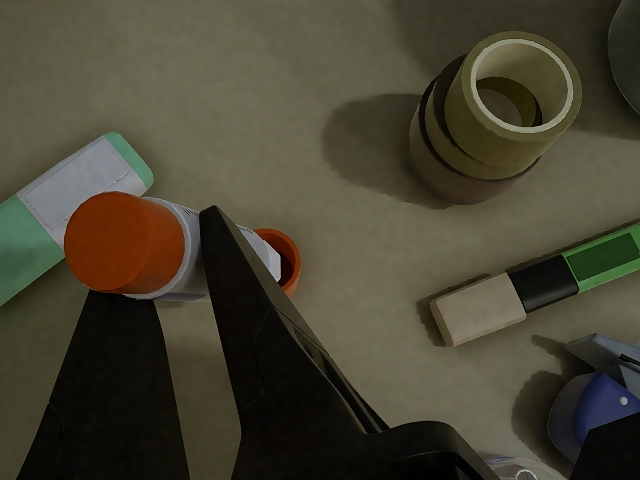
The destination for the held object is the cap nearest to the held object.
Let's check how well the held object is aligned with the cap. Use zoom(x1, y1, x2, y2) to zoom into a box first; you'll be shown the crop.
zoom(180, 150, 350, 320)
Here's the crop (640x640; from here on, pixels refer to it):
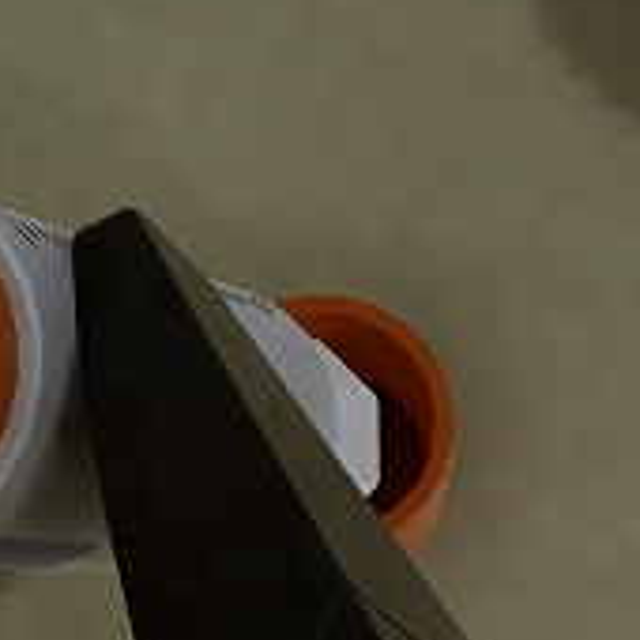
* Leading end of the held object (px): (280, 444)
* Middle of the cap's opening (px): (320, 422)
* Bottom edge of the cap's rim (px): (317, 536)
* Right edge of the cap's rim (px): (436, 424)
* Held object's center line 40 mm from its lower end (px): (60, 404)
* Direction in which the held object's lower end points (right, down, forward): [0.25, 0.10, 0.96]
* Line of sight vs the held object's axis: 20.2°
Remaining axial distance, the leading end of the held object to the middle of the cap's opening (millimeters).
Unclear when looking along the axis: roughly 0 to 19 mm. A side view would help.
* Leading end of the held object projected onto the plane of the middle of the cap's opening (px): (282, 461)
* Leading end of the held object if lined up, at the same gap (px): (319, 403)
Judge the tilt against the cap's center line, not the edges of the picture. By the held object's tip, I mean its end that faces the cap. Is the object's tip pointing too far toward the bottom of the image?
No
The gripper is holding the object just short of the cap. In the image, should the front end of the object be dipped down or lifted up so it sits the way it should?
down
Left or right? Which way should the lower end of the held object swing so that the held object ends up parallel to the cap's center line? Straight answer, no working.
Left
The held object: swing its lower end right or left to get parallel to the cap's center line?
Left
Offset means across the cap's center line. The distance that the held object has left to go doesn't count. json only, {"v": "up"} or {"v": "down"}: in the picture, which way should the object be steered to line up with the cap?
{"v": "up"}
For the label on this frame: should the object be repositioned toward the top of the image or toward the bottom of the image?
Top
